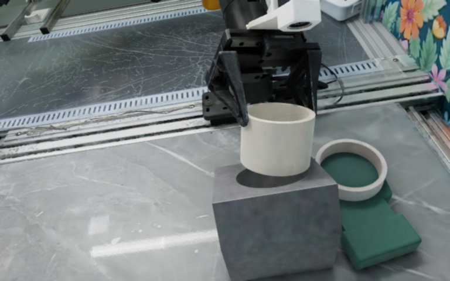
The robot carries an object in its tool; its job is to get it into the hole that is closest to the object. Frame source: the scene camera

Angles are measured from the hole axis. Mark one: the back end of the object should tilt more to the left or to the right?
left
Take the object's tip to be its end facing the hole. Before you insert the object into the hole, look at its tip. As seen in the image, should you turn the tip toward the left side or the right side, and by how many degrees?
The right side, 10.5 degrees
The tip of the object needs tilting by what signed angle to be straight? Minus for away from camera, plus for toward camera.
+7.5°
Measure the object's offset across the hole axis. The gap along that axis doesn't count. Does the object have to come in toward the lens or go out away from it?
in
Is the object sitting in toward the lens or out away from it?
out
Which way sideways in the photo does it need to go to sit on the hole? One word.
left
